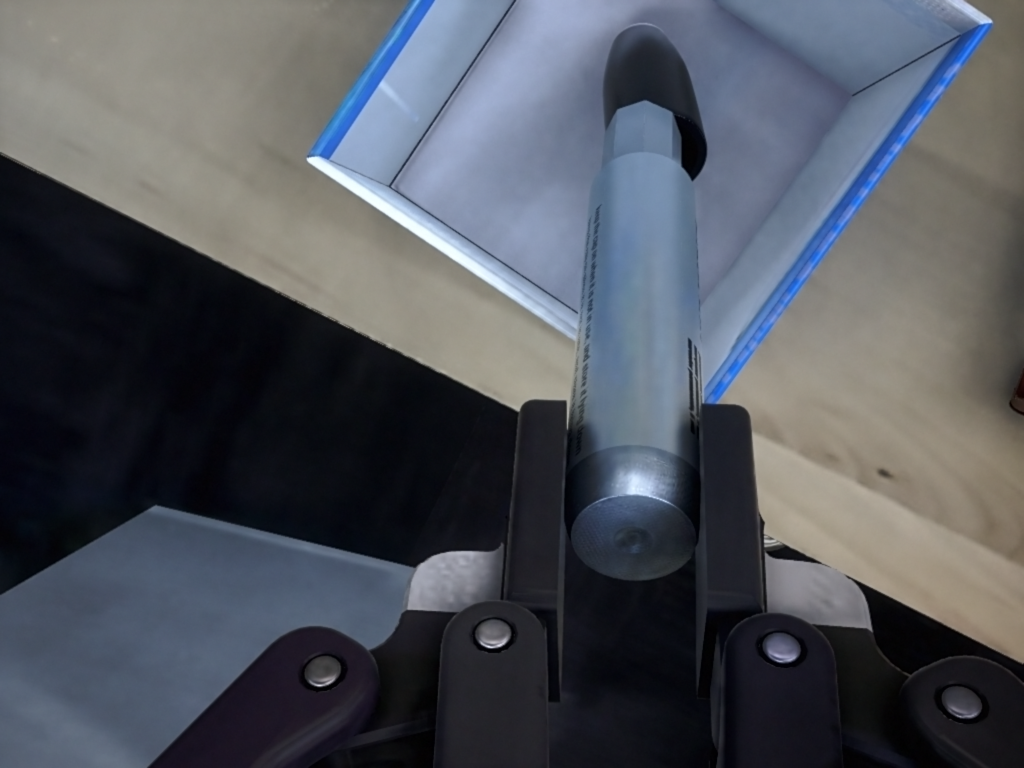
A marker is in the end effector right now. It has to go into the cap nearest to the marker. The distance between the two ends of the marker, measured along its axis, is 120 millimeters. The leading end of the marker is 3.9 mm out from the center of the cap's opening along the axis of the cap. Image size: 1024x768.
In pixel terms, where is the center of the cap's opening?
(657, 156)

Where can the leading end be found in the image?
(642, 135)

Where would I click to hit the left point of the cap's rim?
(617, 163)

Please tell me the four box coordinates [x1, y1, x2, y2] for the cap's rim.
[617, 120, 698, 189]

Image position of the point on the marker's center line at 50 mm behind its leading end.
(638, 264)

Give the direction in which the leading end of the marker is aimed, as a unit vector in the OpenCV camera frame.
[0.10, -0.64, 0.76]

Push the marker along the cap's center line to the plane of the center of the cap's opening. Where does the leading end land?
(641, 125)

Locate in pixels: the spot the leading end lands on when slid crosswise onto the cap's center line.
(659, 165)

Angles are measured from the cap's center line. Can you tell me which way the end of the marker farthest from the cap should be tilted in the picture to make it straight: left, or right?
Right

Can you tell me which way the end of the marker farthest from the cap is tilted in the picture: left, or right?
Left

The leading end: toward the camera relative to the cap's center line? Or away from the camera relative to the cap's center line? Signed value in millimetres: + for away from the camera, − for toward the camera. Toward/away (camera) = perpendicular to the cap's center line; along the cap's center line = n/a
-8

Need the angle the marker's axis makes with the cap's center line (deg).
6.9 deg
